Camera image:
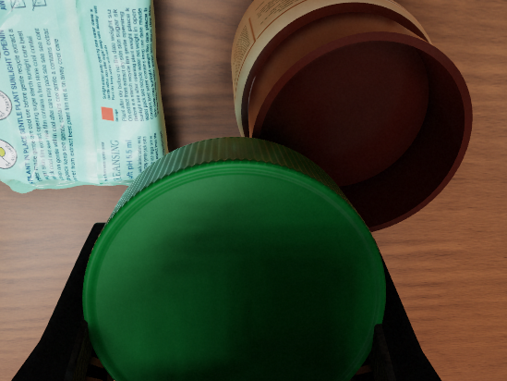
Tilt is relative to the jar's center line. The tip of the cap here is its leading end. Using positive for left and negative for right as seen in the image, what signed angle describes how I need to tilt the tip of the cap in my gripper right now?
-4°

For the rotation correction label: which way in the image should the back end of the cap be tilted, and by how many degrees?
Left, 4°

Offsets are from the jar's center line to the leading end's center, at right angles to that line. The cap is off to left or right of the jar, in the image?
Left

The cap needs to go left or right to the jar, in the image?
Right

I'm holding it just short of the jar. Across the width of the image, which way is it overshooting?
To the left.

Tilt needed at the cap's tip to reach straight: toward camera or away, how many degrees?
Toward, 15°

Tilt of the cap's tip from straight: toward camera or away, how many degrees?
Away, 15°

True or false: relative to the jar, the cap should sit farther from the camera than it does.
False

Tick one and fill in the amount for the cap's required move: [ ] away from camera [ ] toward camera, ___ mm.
Toward camera, 15.8 mm

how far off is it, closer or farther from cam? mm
farther, 15.8 mm
